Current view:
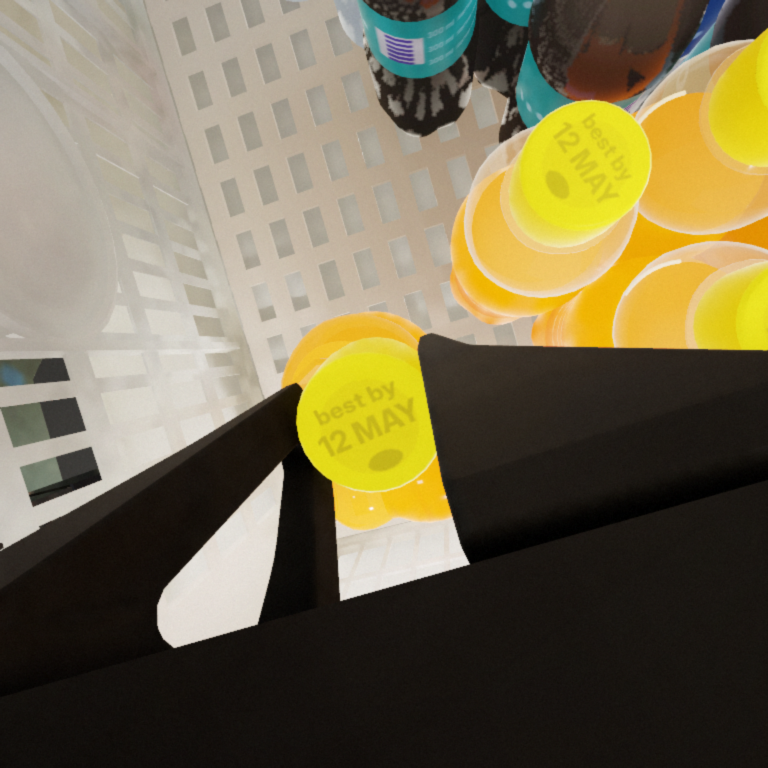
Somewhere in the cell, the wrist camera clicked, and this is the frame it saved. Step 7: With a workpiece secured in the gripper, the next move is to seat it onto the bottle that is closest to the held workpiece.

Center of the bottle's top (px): (331, 403)
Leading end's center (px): (377, 398)
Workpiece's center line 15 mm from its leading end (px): (370, 420)
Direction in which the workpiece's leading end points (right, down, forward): [0.08, -0.25, 0.97]
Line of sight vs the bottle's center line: 15.1°
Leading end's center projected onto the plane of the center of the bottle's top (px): (382, 394)

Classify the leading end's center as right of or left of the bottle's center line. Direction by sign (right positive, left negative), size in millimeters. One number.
12.6

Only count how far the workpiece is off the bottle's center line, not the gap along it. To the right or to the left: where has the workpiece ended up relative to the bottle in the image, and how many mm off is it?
To the right, 12.6 mm

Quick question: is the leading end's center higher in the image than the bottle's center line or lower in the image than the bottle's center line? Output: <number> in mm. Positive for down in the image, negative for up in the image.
-2.3

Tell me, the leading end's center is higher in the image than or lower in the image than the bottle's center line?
Higher

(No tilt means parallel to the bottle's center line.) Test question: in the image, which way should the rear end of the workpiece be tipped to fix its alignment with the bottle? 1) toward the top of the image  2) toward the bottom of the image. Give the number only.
1

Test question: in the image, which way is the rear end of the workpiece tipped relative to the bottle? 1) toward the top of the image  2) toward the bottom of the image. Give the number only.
2
